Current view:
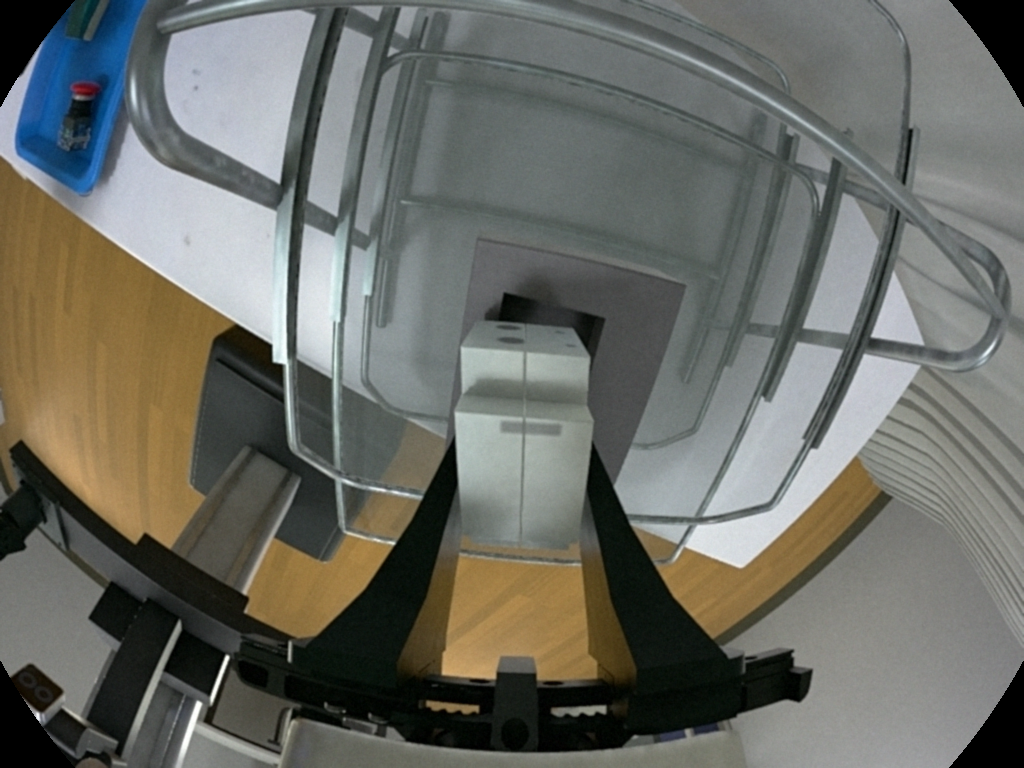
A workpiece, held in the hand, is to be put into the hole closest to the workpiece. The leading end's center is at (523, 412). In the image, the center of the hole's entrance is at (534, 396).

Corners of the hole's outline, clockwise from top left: (503, 291), (607, 312), (557, 478), (471, 467)
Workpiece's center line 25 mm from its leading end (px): (522, 449)
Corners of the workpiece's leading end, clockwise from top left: (477, 320), (573, 323), (560, 486), (481, 484)
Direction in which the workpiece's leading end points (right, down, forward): [0.03, -0.40, 0.92]
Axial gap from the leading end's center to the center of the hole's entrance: 6.7 mm
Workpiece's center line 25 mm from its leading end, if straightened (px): (528, 452)
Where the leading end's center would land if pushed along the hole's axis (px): (521, 403)
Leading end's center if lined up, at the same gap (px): (535, 405)
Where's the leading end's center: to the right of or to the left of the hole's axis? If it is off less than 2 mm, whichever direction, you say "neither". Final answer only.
Left
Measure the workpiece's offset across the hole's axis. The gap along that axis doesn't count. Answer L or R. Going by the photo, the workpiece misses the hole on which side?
L
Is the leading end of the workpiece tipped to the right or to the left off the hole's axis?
Right
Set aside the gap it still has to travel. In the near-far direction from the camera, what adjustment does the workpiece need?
Move it nearer the camera.
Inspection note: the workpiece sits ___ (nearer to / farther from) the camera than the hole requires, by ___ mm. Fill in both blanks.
Farther from, 2.0 mm
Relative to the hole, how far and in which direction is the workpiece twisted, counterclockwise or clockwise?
It's twisted 10° counterclockwise.
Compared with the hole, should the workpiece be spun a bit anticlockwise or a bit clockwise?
clockwise
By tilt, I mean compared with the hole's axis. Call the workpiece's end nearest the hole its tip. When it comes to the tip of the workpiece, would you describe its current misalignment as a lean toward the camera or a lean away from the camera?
Away
